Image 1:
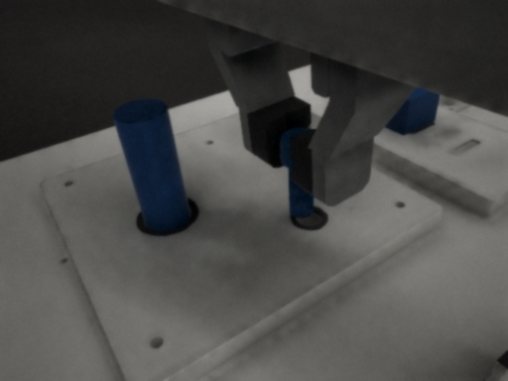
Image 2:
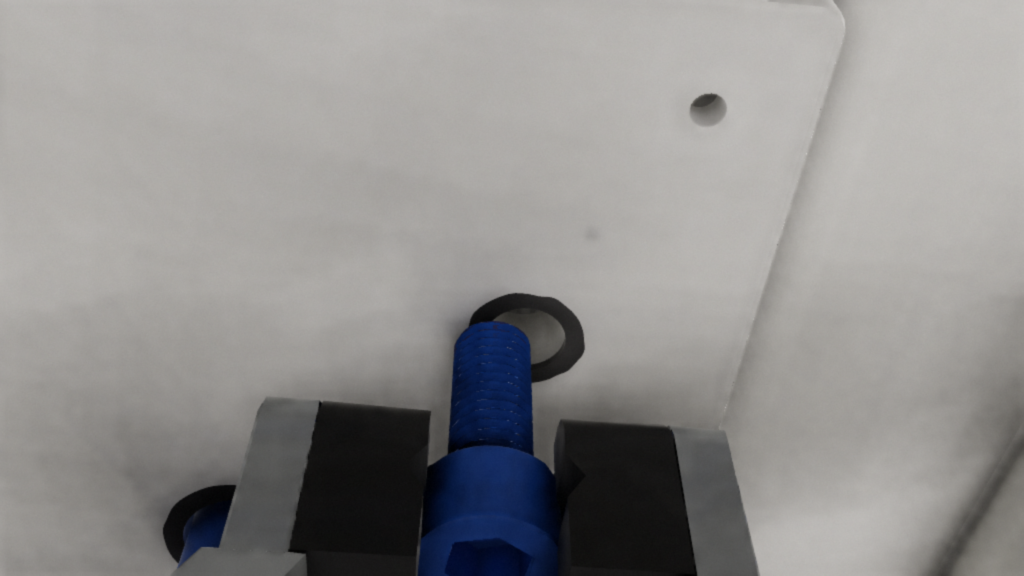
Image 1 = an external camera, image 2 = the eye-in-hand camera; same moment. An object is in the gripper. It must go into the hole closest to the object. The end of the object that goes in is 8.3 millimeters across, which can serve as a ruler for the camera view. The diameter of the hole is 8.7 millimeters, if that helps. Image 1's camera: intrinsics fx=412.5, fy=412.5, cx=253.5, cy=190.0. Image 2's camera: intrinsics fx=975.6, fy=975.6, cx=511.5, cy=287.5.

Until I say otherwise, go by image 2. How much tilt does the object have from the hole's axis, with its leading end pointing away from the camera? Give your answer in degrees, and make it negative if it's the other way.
0

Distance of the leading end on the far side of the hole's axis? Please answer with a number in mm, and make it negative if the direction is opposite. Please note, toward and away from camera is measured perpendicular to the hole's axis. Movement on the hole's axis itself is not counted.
0.1

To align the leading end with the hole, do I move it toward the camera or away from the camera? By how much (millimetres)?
Toward, 0.1 mm

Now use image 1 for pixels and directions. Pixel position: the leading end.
x=301, y=210

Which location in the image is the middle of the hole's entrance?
x=309, y=217

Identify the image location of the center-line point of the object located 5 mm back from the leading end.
x=301, y=199

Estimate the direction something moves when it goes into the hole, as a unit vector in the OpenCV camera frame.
[0.07, 0.81, 0.58]

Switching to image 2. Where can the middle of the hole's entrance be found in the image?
x=524, y=340

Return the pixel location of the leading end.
x=492, y=347

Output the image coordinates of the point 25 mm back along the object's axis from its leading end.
x=487, y=533

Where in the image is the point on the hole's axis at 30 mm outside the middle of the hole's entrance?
x=529, y=570

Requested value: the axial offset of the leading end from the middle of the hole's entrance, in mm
1.0 mm

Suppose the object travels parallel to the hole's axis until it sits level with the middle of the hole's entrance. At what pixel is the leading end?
x=492, y=341

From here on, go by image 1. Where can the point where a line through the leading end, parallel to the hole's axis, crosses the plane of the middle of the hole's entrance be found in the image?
x=301, y=213
